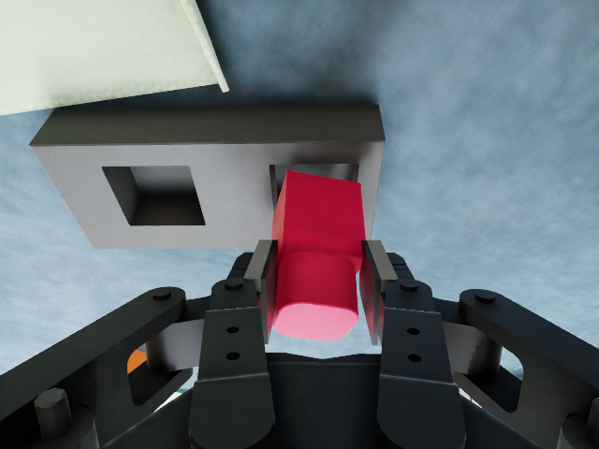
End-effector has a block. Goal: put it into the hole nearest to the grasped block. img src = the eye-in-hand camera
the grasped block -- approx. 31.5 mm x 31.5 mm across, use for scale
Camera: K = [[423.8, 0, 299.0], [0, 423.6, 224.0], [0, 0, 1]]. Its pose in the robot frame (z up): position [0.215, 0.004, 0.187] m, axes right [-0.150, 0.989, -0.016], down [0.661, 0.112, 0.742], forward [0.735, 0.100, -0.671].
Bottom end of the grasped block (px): (315, 200)
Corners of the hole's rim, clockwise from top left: (268, 164), (359, 163), (353, 224), (275, 225)
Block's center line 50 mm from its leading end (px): (314, 303)
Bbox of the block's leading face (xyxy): [272, 168, 361, 227]
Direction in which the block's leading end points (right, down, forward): [0.02, -0.78, 0.62]
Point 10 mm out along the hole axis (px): (314, 212)
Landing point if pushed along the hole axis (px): (315, 194)
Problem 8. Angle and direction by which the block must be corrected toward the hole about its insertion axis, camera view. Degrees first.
15° counterclockwise
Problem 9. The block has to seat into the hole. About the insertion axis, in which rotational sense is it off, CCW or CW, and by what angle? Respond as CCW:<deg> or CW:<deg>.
CW:15
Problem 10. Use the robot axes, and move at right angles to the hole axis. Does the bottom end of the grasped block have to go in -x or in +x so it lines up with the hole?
+x
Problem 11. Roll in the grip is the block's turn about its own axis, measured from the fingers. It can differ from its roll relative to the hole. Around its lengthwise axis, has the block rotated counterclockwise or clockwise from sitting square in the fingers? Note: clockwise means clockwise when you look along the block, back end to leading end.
Clockwise
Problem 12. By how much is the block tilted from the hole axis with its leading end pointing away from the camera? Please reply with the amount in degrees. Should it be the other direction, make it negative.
-4
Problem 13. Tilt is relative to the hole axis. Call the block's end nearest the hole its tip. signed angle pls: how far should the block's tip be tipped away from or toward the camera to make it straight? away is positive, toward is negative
+4°
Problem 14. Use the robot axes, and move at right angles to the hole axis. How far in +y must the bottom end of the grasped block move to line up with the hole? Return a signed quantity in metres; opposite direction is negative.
-0.0002
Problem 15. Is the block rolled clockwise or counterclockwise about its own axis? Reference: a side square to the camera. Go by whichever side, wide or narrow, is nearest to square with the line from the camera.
Clockwise
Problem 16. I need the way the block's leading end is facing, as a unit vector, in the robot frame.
[-0.06, 0.00, -1.00]
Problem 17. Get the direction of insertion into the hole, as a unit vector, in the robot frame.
[0.00, 0.00, -1.00]
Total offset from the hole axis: 0.0016 m
